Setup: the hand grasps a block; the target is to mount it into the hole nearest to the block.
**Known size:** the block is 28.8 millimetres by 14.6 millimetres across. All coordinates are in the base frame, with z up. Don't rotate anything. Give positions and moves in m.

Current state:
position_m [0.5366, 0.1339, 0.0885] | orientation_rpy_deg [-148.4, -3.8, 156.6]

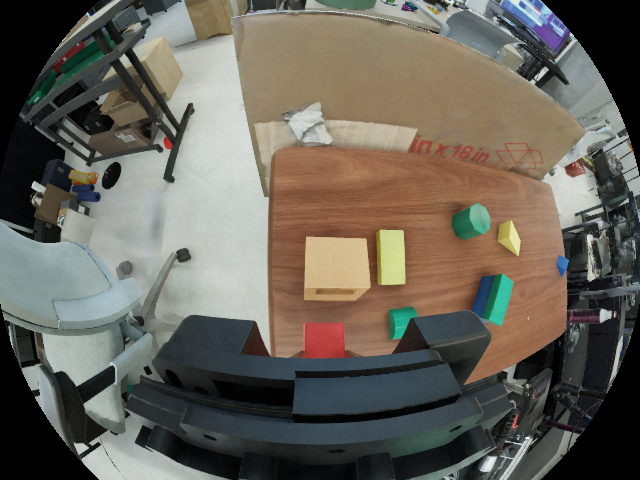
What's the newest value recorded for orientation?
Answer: [-148.4, -3.8, 156.6]
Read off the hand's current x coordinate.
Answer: 0.5366
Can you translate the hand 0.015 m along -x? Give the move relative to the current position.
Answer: [-0.0150, 0.0000, 0.0000]
